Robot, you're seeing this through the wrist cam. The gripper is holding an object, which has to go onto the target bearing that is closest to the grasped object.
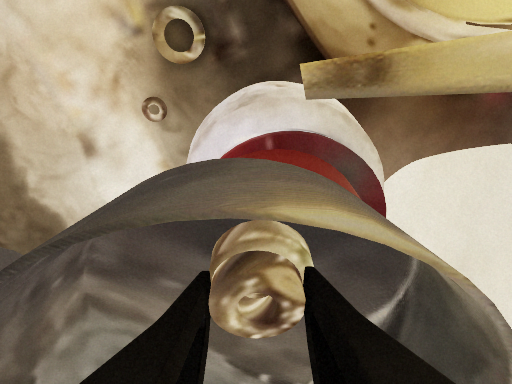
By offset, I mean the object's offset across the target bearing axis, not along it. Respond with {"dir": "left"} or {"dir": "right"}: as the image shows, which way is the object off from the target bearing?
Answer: {"dir": "left"}

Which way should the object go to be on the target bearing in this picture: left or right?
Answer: right

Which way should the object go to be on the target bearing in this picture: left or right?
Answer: right

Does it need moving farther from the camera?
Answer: No.

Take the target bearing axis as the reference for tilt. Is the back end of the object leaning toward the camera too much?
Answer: No
